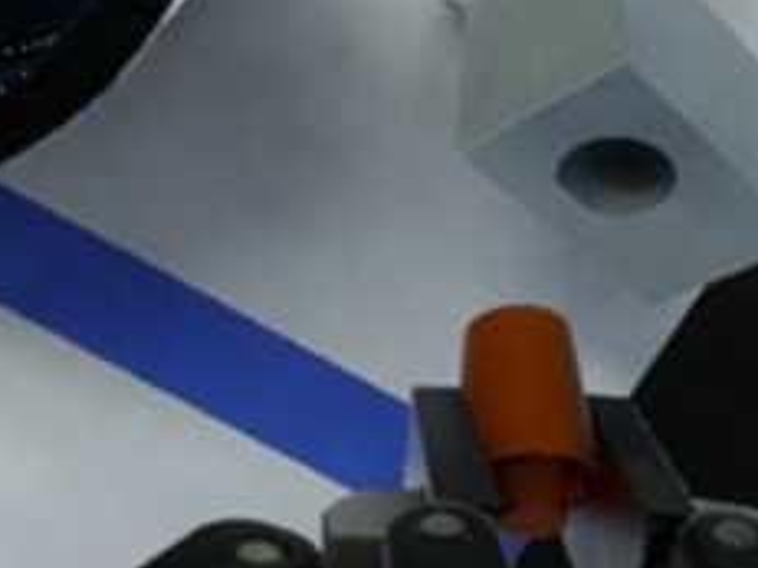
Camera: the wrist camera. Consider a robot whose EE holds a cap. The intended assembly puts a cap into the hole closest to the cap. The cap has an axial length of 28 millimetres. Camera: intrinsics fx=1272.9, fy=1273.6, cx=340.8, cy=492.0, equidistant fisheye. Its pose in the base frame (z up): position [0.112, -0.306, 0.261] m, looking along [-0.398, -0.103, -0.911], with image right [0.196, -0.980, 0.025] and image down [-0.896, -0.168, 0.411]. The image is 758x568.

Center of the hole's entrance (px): (616, 177)
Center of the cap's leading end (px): (516, 334)
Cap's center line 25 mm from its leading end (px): (530, 500)
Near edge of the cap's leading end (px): (515, 303)
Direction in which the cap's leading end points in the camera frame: [0.00, -0.89, 0.45]
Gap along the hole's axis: 33.2 mm
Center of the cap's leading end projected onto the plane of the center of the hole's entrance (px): (523, 152)
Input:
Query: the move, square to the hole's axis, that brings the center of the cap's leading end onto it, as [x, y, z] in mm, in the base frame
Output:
[-0.7, -15.1, -0.6]
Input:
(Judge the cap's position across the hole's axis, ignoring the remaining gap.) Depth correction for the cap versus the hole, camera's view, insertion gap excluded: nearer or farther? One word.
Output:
farther
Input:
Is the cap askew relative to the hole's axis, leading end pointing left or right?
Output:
Left
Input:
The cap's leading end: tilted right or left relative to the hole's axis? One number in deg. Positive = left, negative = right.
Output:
6
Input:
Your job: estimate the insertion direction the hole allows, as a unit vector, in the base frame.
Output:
[0.65, 0.00, -0.76]
